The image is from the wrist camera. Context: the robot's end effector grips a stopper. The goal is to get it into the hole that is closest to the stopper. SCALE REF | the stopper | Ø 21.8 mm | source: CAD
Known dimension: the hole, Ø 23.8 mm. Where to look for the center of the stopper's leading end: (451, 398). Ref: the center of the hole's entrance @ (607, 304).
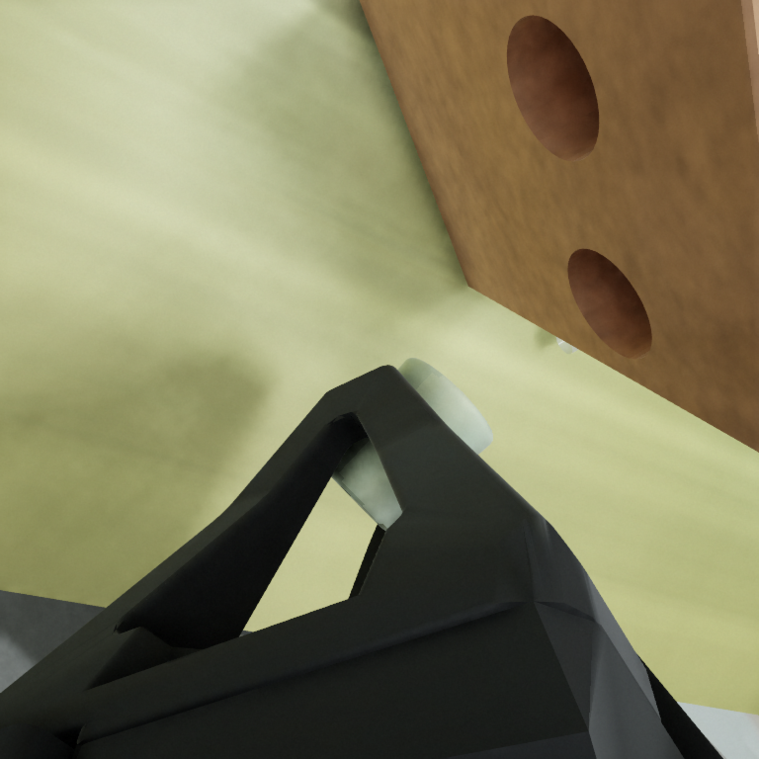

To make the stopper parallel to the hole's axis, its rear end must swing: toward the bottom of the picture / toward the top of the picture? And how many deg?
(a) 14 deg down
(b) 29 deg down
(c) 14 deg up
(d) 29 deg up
c

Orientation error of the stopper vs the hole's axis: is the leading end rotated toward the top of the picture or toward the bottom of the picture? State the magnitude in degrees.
up, 14 deg

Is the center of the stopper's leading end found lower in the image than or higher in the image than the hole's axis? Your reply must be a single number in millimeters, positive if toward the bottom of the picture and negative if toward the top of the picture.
-0.2

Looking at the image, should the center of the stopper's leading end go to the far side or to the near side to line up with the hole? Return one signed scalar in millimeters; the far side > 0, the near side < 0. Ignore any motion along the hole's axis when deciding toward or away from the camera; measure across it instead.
-0.5
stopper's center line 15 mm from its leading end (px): (394, 455)
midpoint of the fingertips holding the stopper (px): (399, 423)
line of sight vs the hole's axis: 64 deg
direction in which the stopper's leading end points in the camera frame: [0.71, -0.69, 0.16]
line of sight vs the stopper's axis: 78 deg
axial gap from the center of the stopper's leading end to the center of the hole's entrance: 35.0 mm
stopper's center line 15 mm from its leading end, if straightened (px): (382, 440)
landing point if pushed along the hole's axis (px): (605, 304)
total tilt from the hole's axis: 14 deg
